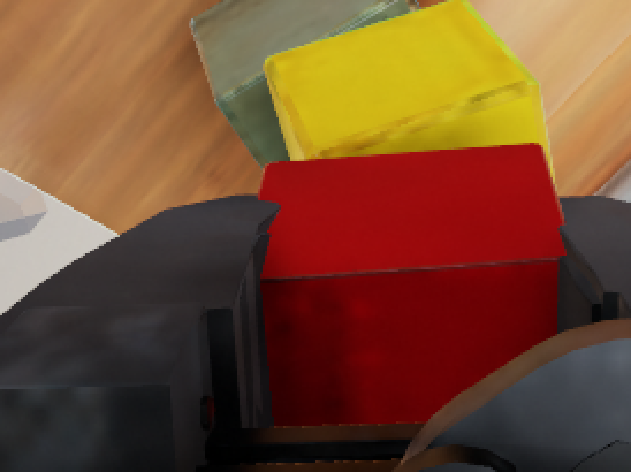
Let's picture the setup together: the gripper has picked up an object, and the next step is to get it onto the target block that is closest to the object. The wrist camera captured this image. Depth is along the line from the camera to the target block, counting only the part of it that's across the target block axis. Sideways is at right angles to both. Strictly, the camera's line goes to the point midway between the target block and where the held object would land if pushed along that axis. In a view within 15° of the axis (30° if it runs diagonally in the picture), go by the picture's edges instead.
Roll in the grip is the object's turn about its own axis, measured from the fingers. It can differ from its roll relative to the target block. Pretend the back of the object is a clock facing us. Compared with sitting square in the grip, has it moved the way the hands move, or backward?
It has moved backward, 2.5°.
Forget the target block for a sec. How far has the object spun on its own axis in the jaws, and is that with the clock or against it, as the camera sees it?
2.5 degrees against the clock
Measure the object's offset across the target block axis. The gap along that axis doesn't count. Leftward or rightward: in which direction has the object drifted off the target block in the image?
Leftward
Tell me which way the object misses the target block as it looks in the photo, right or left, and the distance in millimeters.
Left, 6.4 millimeters
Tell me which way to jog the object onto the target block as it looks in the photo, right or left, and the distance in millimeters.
Right, 6.4 millimeters
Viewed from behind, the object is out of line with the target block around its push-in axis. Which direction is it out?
Clockwise
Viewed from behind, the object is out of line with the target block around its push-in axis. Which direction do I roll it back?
Counterclockwise
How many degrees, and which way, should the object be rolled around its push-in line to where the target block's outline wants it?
8.0° counterclockwise.
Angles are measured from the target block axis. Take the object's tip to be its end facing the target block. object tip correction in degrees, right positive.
-10.6
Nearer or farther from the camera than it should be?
nearer
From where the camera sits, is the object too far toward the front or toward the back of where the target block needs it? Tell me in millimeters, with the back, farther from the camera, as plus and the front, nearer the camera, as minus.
-5.9 mm
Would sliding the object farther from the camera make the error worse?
No
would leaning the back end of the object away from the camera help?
yes
